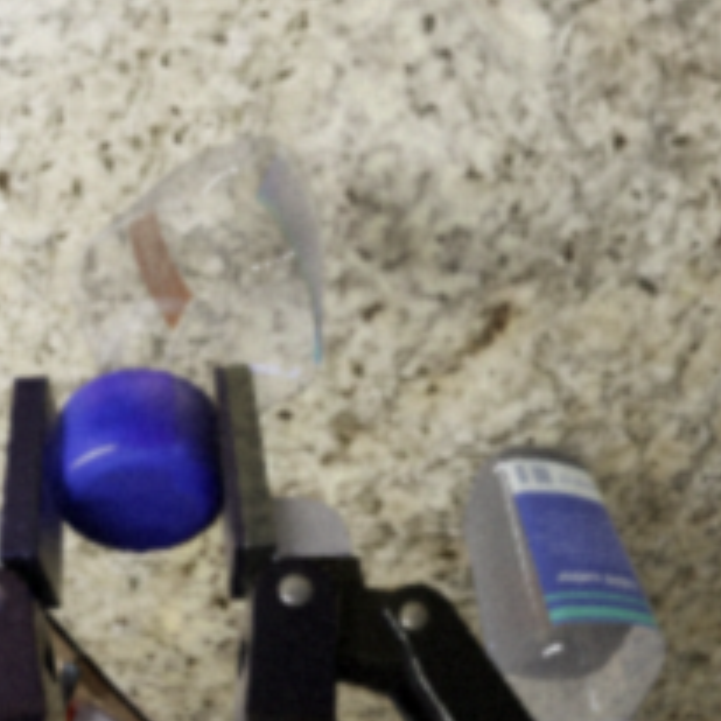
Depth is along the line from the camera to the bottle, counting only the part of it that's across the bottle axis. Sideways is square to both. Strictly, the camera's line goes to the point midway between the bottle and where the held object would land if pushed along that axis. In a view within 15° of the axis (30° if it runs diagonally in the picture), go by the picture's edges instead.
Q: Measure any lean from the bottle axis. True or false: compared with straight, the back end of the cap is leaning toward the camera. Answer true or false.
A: false
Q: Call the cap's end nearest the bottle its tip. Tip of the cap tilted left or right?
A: Left
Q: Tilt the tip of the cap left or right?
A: Right
